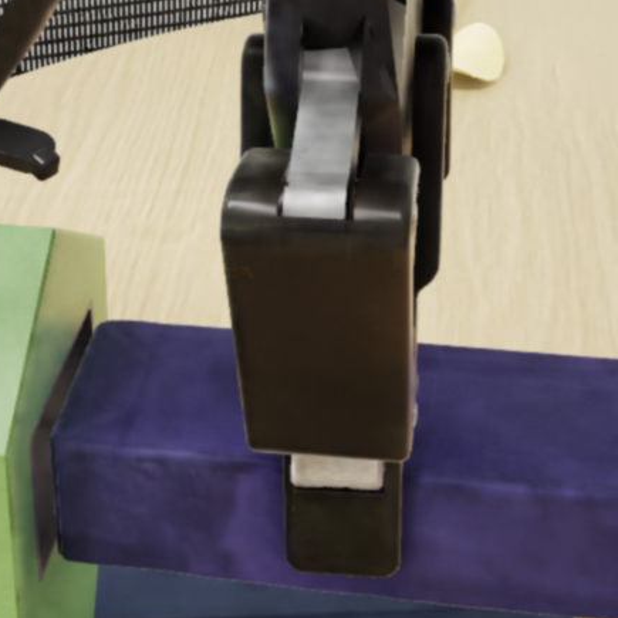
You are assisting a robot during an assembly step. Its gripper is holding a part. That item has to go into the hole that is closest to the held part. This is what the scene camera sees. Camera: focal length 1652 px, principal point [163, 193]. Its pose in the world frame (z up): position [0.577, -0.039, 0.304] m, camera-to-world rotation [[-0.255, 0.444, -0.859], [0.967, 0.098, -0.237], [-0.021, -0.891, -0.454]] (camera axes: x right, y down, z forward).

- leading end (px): [74, 433]
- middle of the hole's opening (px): [67, 433]
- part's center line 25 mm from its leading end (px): [190, 444]
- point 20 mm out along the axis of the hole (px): [159, 441]
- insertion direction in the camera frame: [-0.98, -0.06, 0.17]
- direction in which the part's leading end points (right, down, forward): [-0.98, -0.07, 0.18]
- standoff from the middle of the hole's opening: 2.1 mm
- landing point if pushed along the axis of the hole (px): [64, 432]
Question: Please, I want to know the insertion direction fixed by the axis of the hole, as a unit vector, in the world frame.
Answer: [0.08, -1.00, 0.00]
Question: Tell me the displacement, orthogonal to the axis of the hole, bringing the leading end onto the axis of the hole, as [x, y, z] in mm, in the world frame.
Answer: [-2.1, -0.2, -1.7]
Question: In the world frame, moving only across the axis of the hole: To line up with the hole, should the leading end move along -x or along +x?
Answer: -x
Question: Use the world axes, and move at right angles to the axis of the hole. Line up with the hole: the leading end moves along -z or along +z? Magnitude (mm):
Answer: -z, 1.7 mm
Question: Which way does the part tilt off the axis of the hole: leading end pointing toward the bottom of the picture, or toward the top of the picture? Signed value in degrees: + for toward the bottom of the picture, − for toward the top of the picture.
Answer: -0.3
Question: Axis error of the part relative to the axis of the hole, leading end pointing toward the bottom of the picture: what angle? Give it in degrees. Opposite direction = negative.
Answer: -0.3
